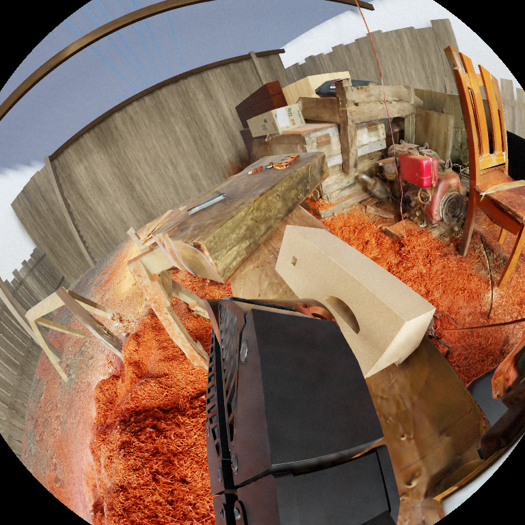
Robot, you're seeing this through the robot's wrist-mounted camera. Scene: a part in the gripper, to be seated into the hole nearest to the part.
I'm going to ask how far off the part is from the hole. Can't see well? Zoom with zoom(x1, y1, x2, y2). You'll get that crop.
zoom(190, 160, 440, 410)
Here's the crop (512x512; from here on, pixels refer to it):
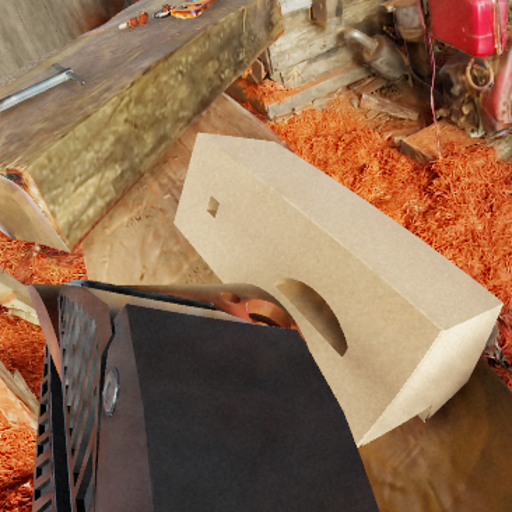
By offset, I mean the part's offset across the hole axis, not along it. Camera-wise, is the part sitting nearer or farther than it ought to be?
farther
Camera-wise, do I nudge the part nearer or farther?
nearer
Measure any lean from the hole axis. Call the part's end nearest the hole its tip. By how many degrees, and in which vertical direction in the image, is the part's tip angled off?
2° down
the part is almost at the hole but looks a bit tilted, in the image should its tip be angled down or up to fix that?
its tip should be angled up.
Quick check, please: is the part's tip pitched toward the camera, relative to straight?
No
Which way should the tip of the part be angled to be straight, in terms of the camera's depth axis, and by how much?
Toward the camera, 9°
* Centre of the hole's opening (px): (312,306)
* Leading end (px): (277,311)
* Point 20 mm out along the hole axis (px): (265,314)
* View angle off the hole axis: 45°
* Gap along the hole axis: 10.8 mm
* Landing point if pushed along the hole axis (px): (301,306)
